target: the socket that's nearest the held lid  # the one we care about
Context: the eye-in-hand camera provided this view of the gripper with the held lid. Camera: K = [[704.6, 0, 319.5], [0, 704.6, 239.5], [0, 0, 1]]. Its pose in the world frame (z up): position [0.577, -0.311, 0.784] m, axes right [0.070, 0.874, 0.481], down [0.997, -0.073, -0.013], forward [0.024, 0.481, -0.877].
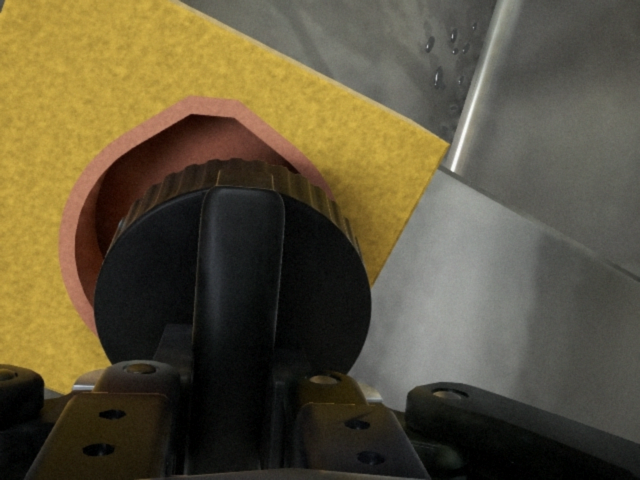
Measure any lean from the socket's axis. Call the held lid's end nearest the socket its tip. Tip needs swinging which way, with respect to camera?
Away from the camera.

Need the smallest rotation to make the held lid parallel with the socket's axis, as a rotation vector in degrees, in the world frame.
[-2, -6, -2]

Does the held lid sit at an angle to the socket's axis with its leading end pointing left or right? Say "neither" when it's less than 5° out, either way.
neither

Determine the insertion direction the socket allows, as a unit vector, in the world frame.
[-0.29, 0.38, -0.88]

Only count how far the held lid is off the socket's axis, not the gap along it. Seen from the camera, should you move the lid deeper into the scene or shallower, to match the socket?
Shallower

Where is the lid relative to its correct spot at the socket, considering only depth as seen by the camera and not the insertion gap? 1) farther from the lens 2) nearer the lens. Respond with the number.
1

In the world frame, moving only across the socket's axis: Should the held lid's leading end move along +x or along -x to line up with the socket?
-x

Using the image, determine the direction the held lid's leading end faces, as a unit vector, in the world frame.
[-0.39, 0.40, -0.83]

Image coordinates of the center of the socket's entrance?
(204, 254)

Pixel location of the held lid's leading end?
(237, 278)

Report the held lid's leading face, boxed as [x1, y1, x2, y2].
[108, 157, 362, 382]

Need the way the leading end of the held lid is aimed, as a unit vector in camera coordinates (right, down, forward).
[-0.08, -0.41, 0.91]

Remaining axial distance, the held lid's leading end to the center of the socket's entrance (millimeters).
5.5 mm

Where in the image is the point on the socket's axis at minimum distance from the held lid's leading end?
(203, 261)

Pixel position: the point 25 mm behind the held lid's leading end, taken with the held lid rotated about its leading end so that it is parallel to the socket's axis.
(237, 315)

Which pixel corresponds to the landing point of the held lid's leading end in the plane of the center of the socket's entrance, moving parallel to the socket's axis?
(237, 271)
